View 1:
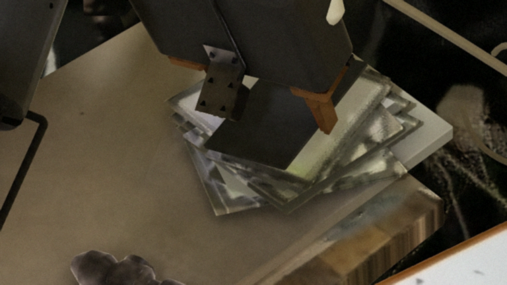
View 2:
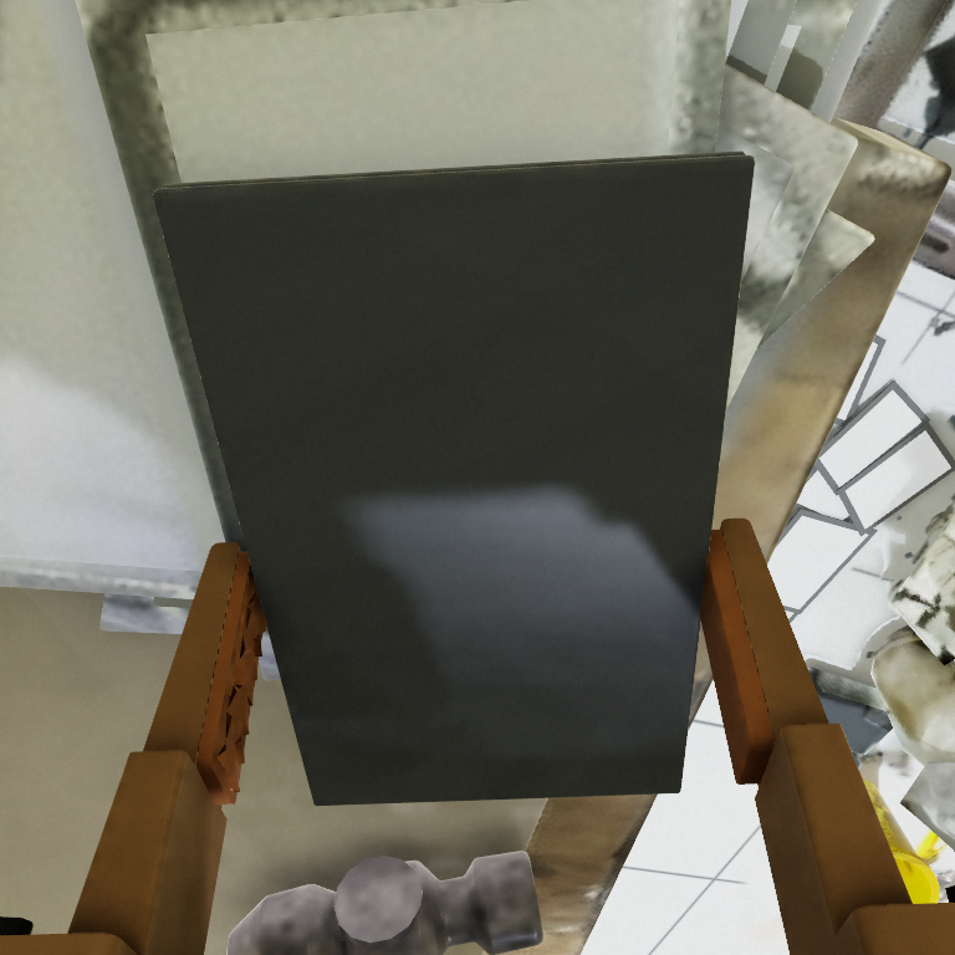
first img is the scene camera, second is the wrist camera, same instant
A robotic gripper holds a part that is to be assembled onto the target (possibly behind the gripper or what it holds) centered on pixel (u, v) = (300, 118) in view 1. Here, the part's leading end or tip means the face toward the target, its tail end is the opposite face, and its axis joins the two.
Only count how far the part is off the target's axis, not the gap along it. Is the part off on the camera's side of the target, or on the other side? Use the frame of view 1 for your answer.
the camera's side
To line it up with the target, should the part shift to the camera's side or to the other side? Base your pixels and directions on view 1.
the other side
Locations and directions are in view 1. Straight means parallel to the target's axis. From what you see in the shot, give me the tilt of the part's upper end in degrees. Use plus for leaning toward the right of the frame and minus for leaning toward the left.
-7°
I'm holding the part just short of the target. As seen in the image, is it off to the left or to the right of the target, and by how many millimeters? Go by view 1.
To the left, 8.6 mm
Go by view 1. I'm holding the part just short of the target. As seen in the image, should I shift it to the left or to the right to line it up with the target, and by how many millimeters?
To the right, 8.6 mm
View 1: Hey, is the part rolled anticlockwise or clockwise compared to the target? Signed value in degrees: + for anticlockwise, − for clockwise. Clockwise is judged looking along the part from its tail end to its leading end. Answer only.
0
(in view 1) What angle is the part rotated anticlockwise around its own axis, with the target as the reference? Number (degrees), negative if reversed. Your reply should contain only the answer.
0
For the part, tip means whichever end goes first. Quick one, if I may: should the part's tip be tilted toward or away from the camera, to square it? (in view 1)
Away
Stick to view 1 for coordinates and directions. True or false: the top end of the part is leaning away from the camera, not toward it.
True
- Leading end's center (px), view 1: (287, 106)
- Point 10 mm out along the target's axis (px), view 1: (299, 108)
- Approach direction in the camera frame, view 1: [0.09, 0.71, 0.70]
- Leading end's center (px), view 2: (478, 551)
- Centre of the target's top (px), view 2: (451, 381)
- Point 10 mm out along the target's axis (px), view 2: (458, 412)
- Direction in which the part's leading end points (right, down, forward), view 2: [0.00, -0.59, 0.81]
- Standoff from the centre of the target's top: 24.9 mm
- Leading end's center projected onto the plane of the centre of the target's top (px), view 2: (459, 460)
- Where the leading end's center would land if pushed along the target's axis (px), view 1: (289, 131)
